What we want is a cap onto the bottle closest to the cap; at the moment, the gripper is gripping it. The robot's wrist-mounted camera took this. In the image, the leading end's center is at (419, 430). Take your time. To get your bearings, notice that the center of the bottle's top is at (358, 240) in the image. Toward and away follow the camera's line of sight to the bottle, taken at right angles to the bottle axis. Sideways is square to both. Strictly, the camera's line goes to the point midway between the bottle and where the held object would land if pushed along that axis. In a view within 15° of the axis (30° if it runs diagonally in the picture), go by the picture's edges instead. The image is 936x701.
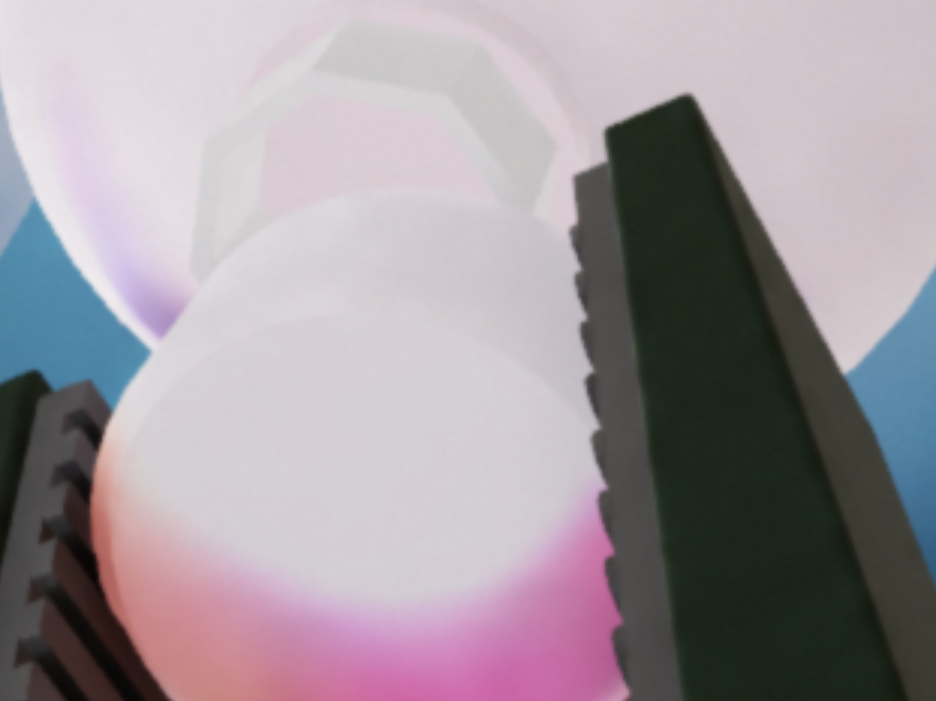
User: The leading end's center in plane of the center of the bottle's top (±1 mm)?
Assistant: no

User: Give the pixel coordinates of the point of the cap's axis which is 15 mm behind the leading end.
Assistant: (373, 545)

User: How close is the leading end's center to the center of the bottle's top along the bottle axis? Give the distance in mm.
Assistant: 25 mm

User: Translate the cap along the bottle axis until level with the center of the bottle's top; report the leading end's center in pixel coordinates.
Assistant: (493, 259)

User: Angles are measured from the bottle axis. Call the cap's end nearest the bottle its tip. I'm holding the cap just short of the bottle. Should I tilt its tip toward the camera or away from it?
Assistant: Toward the camera.

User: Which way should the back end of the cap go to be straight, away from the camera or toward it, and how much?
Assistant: Away from the camera, 5 degrees.

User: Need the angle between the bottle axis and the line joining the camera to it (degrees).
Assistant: 24 degrees

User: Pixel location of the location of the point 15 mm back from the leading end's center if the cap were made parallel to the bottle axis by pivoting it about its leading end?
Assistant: (360, 567)

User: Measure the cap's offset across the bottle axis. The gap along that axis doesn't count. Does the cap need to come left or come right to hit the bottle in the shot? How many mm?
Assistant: Left, 8 mm

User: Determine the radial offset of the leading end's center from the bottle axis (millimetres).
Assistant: 9 mm

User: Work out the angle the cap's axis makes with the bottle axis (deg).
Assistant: 5 degrees
